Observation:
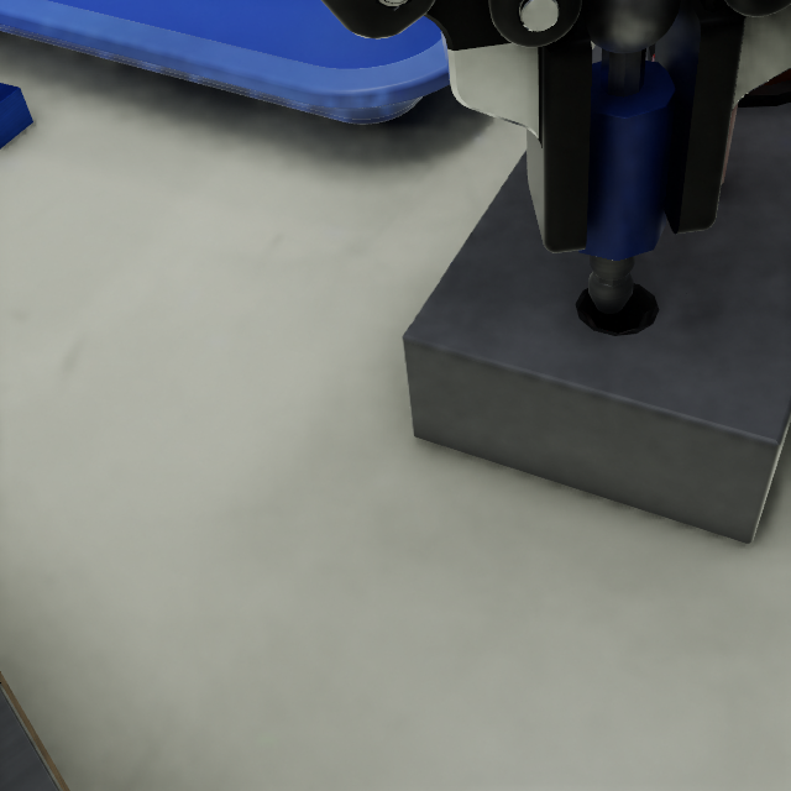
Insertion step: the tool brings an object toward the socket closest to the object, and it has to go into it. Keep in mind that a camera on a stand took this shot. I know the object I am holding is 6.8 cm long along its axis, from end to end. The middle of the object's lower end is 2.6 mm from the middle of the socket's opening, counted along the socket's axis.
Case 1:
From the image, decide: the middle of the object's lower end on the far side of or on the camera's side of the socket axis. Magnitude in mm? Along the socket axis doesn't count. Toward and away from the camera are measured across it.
camera's side, 3 mm
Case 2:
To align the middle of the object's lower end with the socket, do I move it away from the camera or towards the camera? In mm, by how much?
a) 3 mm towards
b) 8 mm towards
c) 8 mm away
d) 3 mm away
d
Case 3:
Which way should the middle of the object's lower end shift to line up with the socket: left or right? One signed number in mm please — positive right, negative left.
1
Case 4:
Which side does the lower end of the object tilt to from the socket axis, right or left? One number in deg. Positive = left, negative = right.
-1.4
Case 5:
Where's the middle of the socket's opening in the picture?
(617, 307)
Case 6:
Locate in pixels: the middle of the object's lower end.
(609, 305)
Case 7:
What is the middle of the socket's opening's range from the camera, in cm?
20.1 cm
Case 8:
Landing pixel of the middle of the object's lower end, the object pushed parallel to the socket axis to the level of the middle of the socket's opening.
(608, 316)
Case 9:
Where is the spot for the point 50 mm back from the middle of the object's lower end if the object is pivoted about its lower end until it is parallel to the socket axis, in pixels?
(631, 60)
